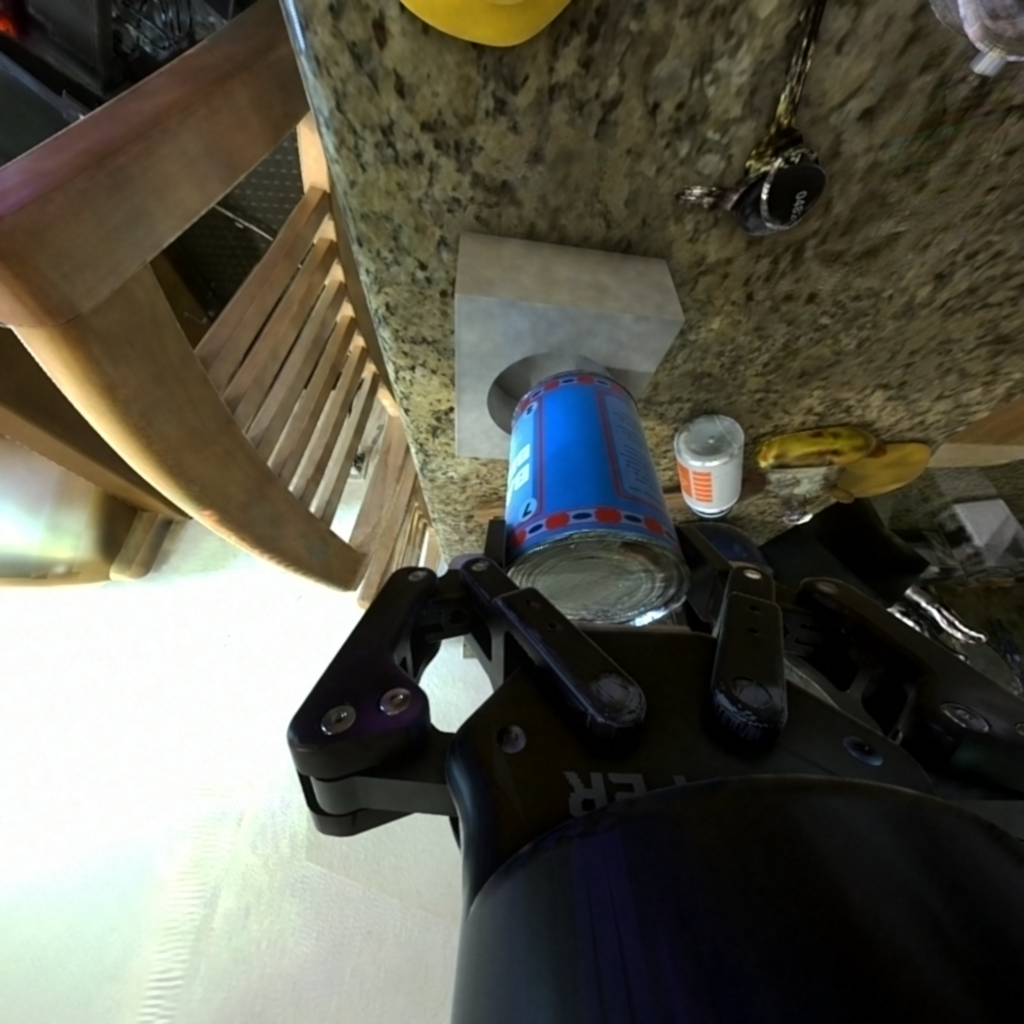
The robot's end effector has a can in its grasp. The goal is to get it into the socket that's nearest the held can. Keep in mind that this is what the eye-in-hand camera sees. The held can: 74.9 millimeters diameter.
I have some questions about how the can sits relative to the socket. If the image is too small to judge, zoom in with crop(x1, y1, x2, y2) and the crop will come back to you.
crop(350, 210, 820, 680)
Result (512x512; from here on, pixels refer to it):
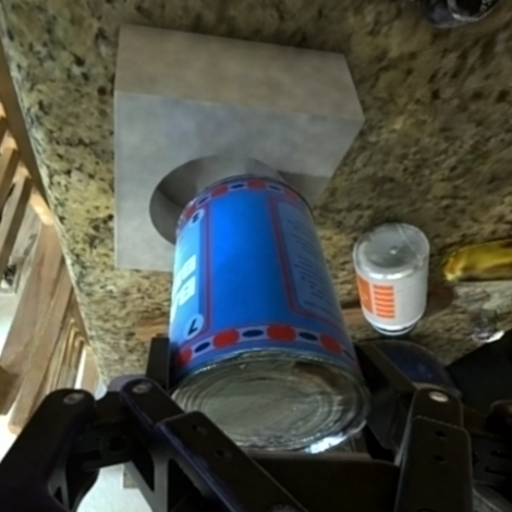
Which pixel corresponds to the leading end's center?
(243, 238)
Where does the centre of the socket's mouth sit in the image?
(218, 211)
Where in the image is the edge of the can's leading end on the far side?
(246, 289)
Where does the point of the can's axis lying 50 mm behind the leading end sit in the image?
(250, 302)
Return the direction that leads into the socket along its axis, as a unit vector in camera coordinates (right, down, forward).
[-0.01, -0.89, 0.45]
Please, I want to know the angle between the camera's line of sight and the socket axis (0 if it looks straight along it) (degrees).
47°
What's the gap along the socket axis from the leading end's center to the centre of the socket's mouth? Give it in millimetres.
15 mm
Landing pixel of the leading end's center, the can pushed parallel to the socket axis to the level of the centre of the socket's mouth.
(241, 217)
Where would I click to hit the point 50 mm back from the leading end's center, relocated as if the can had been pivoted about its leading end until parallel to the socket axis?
(252, 319)
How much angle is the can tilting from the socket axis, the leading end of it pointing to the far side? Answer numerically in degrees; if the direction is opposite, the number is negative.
16
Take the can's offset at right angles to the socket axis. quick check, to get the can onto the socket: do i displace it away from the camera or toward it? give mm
toward the camera, 7 mm
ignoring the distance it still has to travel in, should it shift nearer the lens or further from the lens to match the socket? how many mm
nearer the lens, 7 mm
